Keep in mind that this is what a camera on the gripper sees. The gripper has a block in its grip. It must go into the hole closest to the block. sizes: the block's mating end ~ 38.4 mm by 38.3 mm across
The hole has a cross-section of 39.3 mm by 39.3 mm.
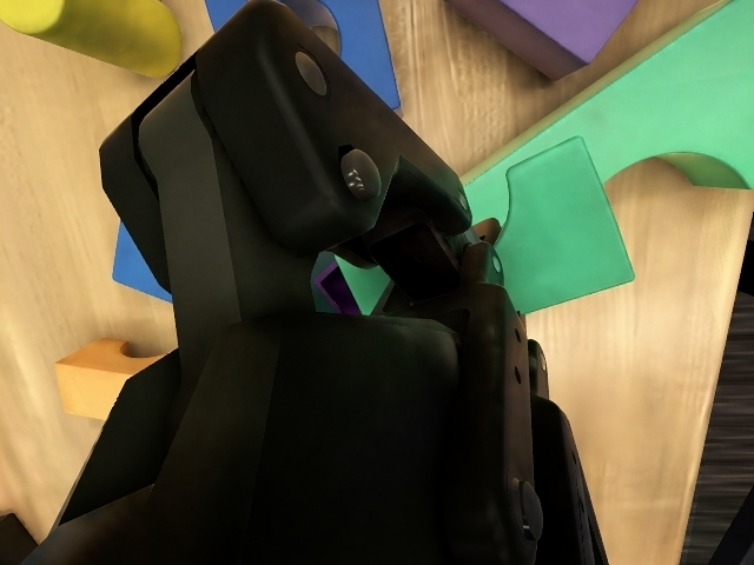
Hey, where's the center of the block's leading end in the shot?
(375, 288)

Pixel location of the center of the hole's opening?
(368, 301)

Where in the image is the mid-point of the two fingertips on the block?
(480, 259)

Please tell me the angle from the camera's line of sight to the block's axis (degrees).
63

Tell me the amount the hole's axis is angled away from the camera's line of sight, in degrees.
59

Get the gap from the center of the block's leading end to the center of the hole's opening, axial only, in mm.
14

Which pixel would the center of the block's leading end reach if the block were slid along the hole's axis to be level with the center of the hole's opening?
(349, 304)

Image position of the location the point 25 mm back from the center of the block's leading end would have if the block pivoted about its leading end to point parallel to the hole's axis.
(430, 255)

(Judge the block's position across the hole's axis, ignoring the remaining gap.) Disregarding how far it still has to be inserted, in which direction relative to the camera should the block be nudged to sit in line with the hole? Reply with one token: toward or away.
away

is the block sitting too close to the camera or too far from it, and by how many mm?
too close to the camera, 14 mm

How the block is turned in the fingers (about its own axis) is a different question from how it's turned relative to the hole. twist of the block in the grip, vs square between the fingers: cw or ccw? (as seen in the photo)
cw

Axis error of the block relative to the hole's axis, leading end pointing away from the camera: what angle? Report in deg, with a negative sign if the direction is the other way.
-1

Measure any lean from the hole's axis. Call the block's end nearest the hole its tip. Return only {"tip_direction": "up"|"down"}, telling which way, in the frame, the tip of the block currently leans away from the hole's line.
{"tip_direction": "up"}

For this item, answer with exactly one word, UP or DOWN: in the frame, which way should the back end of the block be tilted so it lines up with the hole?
UP

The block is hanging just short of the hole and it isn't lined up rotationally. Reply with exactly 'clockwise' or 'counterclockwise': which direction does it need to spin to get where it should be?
counterclockwise
